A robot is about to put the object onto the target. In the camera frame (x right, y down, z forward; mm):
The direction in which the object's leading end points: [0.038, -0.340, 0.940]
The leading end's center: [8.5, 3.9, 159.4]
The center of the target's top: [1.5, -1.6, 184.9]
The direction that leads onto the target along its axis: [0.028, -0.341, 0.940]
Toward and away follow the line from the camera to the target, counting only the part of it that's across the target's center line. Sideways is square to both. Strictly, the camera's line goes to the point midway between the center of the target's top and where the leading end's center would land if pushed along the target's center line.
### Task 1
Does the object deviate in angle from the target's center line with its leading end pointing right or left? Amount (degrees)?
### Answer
Right, 1°
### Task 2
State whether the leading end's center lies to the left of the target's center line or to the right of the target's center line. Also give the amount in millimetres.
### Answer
Right, 7.8 mm
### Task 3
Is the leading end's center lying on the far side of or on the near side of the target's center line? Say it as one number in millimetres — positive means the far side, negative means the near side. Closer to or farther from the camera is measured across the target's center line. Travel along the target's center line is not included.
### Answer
-3.5
